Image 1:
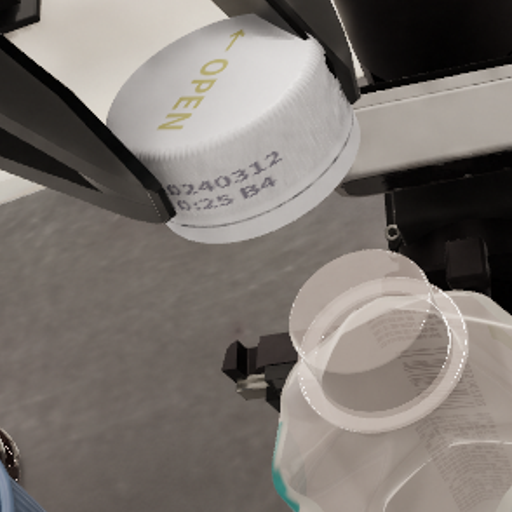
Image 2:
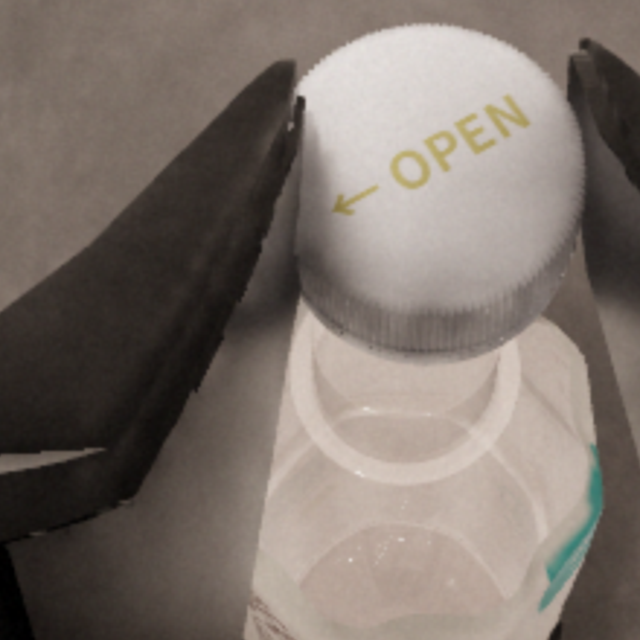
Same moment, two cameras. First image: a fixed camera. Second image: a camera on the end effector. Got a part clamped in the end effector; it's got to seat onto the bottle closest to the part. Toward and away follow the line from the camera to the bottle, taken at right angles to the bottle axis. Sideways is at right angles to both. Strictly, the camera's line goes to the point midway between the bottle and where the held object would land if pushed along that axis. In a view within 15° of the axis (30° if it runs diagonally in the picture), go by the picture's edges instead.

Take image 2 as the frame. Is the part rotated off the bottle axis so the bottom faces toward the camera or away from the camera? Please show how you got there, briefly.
Bottom at (426, 220)
10 mm back along its center line: (427, 179)
If it were straight, that would be at (428, 169)
The difference has a component of 10.0 px toward the camera
At about 9.01 px/mm, that's 10.0 / 9.01 = 1.1 mm
Its back end leans asin(1.1 / 10) = 6° that way, so its bottom points away from the camera
So: away
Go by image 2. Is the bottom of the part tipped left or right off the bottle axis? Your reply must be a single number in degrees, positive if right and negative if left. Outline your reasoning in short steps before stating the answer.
Bottom at (426, 220)
10 mm back along its center line: (427, 179)
If it were straight, that would be at (428, 169)
The difference has a component of 1.4 px left
At about 10.43 px/mm, that's 1.4 / 10.43 = 0.1 mm
Its back end leans asin(0.1 / 10) = 1° that way, so its bottom points right
So: 1
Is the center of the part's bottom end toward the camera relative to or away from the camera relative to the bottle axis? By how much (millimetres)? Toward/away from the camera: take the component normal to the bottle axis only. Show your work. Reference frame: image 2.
Image 2: bottom at (426, 220), bottle at (407, 322)
Image 1: bottom at (259, 164), bottle at (358, 308)
Let g be the gap along the axis, d the offset away from image 2's camera, and s the offset to the right in image 2
s ≈ 1.9 mm
In image 2 it looks 10.1 mm out along the axis: 0.41 g + 0.91 d - 0.01 s = 10.1
In image 1 it looks 24.0 mm out along the axis: 0.63 g - 0.75 d - 0.2 s = 24.0
Solving: g = 33.8 mm, d = -4.1 mm
So: 4.1 mm toward
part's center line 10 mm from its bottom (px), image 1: (227, 108)
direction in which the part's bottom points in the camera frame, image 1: [0.28, 0.66, 0.69]
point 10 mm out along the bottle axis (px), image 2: (407, 286)
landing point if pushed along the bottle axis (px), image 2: (421, 354)
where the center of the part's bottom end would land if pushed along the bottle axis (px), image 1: (335, 301)
